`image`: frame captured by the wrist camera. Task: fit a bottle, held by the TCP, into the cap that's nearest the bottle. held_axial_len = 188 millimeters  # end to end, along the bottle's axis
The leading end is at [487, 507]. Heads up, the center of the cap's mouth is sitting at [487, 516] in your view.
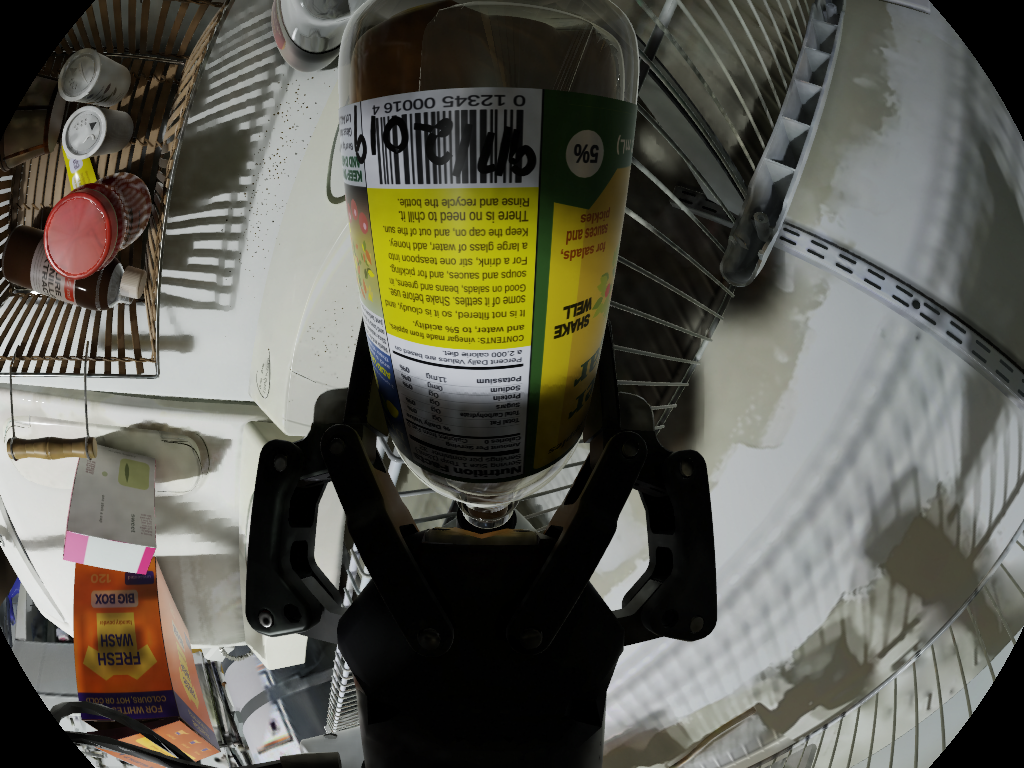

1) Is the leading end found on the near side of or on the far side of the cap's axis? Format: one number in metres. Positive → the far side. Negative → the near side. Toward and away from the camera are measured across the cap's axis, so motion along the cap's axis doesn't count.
-0.0022
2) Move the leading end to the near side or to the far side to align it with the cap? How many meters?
far side, 0.0022 m
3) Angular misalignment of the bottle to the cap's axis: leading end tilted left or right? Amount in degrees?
right, 6°
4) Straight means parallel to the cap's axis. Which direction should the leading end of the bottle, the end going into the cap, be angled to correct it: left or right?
left
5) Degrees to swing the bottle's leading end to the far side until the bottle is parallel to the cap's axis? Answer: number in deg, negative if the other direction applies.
-7
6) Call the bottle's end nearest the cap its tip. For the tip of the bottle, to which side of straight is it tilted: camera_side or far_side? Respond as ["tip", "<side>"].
["tip", "far_side"]
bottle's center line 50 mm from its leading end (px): [487, 436]
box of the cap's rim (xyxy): [459, 495, 514, 538]
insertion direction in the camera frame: [-0.15, 0.82, 0.55]
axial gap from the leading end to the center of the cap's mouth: 0.0098 m
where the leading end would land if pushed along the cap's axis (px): [485, 519]
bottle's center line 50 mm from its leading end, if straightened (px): [502, 428]
